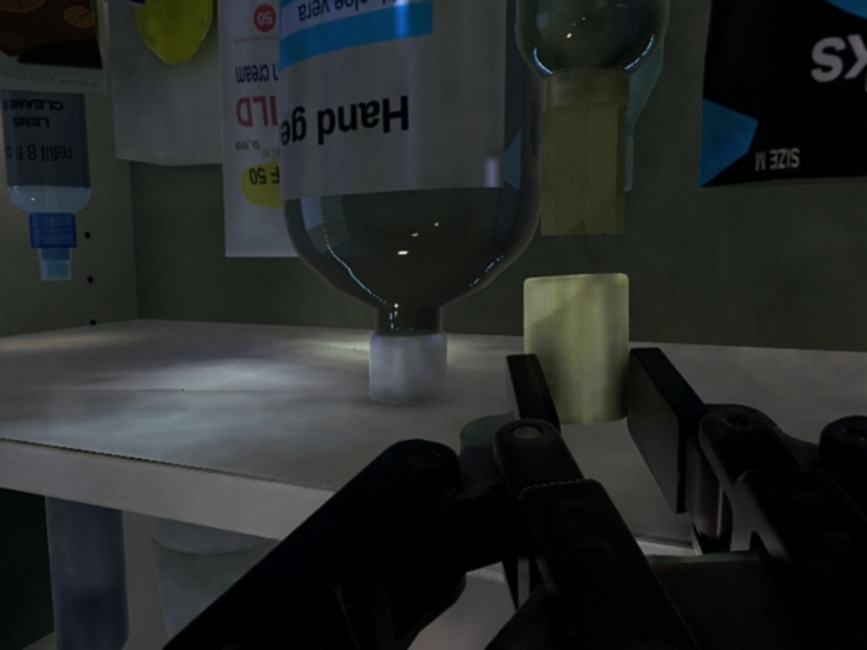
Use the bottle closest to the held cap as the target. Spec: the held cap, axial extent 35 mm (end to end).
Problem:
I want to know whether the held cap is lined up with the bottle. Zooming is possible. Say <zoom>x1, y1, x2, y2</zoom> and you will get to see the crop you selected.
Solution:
<zoom>410, 220, 690, 500</zoom>
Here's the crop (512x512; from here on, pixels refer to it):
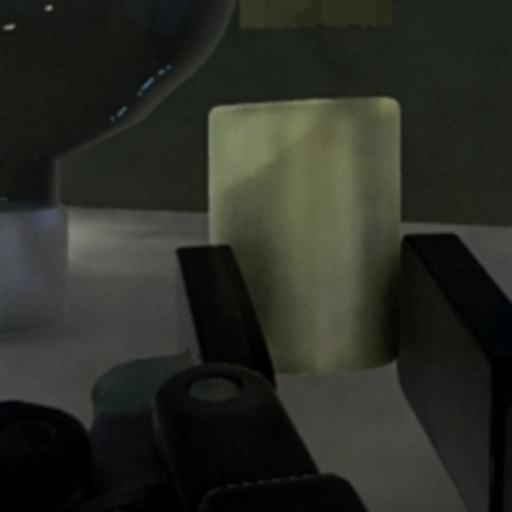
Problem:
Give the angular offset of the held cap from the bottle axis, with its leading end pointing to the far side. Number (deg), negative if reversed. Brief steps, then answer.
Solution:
Leading end at (302, 101)
30 mm back along its center line: (310, 326)
If it were straight, that would be at (299, 323)
The difference has a component of 3.0 px to the near side
At about 1.59 px/mm, that's 3.0 / 1.59 = 1.9 mm
Its tail end leans asin(1.9 / 30) = 4° that way, so its leading end points to the far side
Answer: 4
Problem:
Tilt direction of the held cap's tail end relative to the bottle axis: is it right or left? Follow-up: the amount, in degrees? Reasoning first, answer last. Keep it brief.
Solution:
Leading end at (302, 101)
30 mm back along its center line: (310, 326)
If it were straight, that would be at (299, 323)
The difference has a component of 11.5 px right
At about 7.58 px/mm, that's 11.5 / 7.58 = 1.5 mm
Its tail end leans asin(1.5 / 30) = 3° that way, so its leading end points left
Answer: right, 3°
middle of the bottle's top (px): (315, 26)
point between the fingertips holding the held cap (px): (311, 309)
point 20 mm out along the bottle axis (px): (313, 168)
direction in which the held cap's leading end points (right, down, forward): [-0.05, -1.00, -0.04]
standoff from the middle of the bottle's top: 10.0 mm
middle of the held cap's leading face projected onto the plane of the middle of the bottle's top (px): (303, 25)
